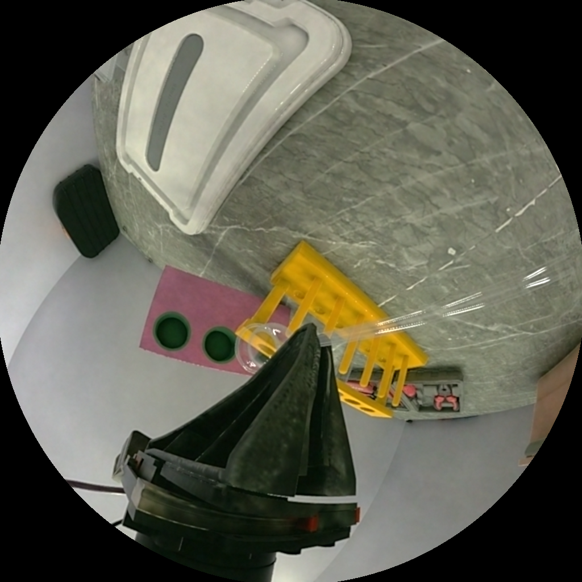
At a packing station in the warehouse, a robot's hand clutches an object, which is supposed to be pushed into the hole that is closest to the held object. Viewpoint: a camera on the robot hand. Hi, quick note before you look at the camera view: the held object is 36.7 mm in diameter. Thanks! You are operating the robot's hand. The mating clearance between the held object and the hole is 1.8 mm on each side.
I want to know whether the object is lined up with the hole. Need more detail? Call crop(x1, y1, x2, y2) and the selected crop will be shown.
crop(150, 170, 460, 480)
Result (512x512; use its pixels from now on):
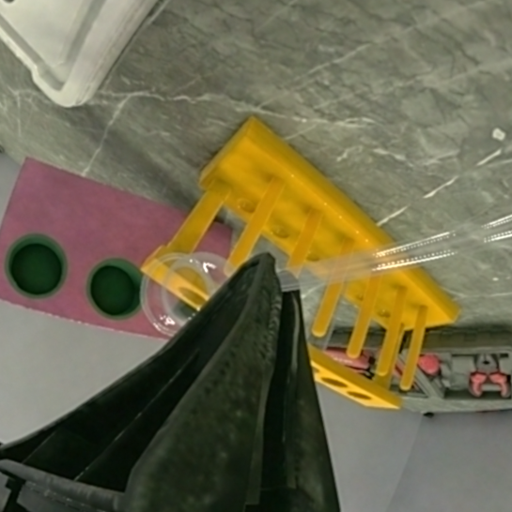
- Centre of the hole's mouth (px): (117, 289)
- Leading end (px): (178, 295)
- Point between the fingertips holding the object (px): (248, 281)
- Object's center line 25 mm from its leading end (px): (211, 291)
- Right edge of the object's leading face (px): (213, 297)
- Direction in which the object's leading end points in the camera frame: [-0.63, 0.29, 0.72]
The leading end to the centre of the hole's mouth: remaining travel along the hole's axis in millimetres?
Unclear from nearly end-on: probably 88 to 114 mm. A side view would help.
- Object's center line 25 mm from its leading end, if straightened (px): (205, 291)
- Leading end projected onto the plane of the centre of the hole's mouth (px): (121, 300)
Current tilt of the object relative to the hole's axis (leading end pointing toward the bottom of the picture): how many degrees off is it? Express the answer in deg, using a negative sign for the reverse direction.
1
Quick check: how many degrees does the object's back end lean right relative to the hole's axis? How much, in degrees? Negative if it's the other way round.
7
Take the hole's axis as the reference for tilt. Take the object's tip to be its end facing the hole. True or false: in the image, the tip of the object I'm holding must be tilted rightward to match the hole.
True
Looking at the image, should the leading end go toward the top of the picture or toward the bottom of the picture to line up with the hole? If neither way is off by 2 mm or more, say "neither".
Up
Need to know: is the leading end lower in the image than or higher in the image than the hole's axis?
Lower
